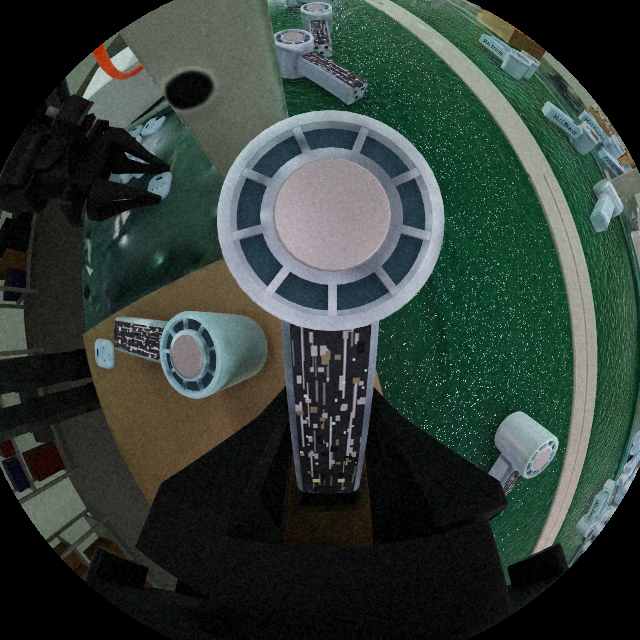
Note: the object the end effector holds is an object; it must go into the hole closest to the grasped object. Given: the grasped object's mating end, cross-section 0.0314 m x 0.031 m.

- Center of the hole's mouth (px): (328, 480)
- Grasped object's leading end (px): (328, 470)
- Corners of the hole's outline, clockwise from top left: (300, 458), (356, 457), (362, 504), (296, 505)
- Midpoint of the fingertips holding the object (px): (329, 393)
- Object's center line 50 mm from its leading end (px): (329, 397)
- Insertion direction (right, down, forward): [0.02, 0.94, 0.34]
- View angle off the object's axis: 37°
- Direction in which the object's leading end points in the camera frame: [0.01, 0.96, 0.29]
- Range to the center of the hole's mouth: 14.6 cm
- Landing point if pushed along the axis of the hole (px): (328, 480)
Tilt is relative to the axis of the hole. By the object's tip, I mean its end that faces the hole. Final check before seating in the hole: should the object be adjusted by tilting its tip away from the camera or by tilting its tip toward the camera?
It should be adjusted by tilting its tip 3° away from the camera.
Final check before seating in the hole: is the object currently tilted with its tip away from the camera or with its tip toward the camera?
It is tilted with its tip 3° toward the camera.
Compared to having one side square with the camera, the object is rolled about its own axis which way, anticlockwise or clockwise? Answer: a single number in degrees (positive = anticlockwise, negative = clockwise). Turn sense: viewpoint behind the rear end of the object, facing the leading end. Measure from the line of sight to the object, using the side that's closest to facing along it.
1
